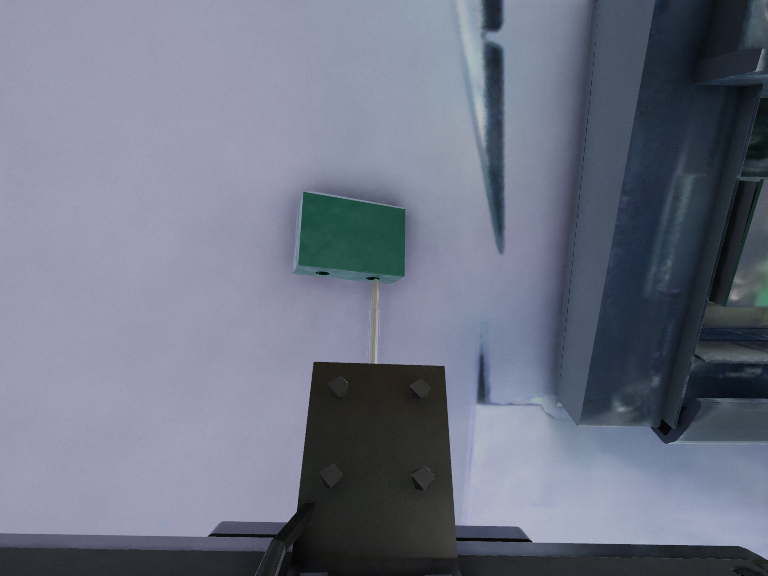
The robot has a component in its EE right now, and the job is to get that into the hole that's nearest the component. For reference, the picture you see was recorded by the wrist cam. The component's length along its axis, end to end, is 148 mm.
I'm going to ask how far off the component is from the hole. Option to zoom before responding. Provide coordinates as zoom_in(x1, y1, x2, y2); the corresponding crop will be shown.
zoom_in(340, 250, 440, 350)
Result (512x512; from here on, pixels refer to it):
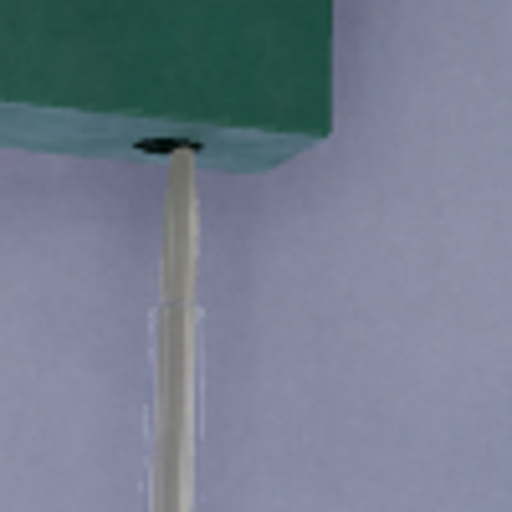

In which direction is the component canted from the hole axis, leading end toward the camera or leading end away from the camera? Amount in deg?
13 deg away

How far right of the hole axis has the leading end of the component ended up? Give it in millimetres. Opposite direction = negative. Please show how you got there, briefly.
Leading end at (182, 152), hole at (168, 146)
Gap along the axis ≈ 1.0 mm
Pushed straight in, it lands at (182, 141)
Its miss has a component of 14.0 px right
Scale that way ≈ 10.88 px/mm
Offset = 14.0 / 10.88 = 1.3 mm
Final answer: 1.3
